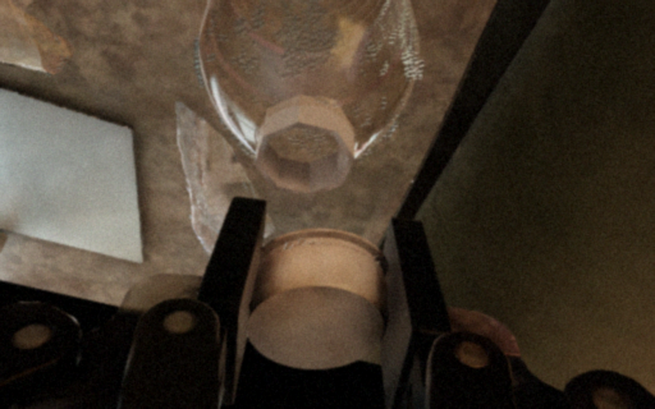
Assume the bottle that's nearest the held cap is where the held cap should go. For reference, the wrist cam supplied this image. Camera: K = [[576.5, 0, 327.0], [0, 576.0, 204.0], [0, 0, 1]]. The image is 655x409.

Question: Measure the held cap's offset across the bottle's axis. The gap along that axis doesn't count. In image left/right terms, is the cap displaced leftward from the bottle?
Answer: No
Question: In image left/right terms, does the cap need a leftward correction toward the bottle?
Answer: Yes
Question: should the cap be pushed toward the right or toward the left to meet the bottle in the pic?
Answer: toward the left
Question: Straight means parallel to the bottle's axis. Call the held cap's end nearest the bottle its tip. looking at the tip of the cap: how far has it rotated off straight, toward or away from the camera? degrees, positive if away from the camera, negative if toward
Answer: +5°
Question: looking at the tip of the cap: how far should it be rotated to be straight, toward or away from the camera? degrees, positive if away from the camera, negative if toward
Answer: -5°
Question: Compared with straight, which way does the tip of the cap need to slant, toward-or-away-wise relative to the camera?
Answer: Toward the camera
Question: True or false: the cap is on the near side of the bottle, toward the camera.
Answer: False
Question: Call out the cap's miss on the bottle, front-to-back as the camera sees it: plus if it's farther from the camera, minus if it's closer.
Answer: +4 mm
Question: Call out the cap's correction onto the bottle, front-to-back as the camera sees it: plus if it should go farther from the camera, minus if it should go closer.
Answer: -4 mm
